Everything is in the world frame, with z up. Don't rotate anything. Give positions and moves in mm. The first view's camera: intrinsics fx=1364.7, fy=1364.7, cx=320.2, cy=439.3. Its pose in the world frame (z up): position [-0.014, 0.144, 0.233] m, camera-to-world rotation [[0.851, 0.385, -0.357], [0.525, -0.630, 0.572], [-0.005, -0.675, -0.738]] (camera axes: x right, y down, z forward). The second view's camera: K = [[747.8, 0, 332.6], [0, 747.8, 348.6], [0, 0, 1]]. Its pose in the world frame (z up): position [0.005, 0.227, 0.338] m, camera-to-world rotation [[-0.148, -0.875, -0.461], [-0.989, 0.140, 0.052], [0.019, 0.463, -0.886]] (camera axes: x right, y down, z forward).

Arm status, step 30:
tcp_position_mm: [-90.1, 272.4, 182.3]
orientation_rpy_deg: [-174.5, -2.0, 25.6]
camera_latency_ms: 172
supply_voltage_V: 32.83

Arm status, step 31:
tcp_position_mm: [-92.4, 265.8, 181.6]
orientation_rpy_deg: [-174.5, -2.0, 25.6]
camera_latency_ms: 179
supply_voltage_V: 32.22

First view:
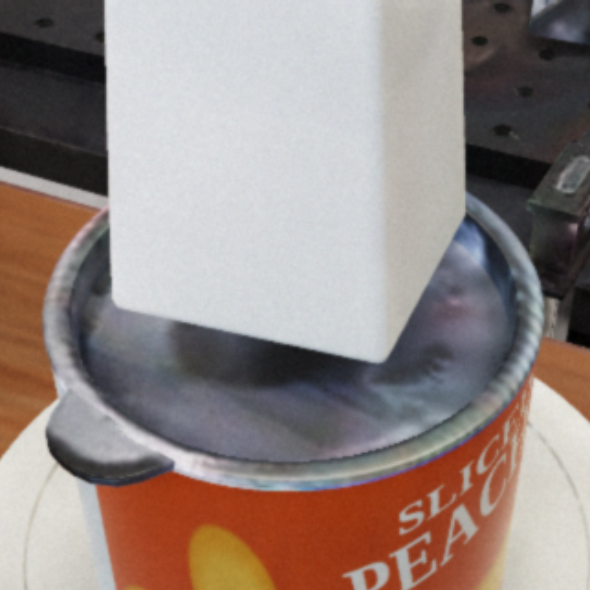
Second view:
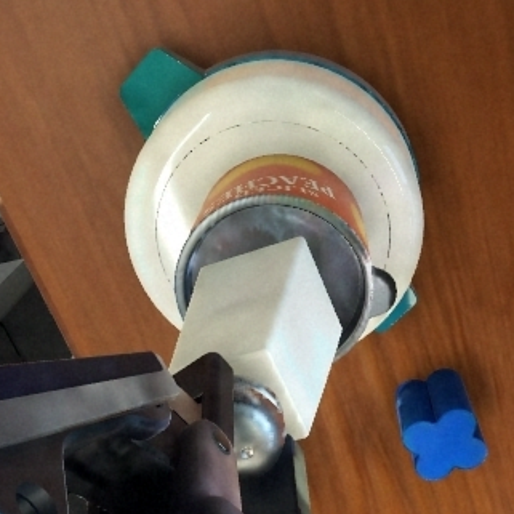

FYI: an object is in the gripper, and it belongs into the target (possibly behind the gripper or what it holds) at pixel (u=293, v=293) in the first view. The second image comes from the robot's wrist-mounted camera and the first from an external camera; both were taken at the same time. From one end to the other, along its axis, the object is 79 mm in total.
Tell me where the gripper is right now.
[-92.4, 265.8, 181.6]

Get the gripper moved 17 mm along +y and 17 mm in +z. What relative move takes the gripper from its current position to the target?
[0.0, 17.0, 17.0]

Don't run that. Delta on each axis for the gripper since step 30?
[-2.3, -6.6, -0.7]

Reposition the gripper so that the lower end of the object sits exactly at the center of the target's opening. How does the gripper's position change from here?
[-0.2, -0.5, -5.0]
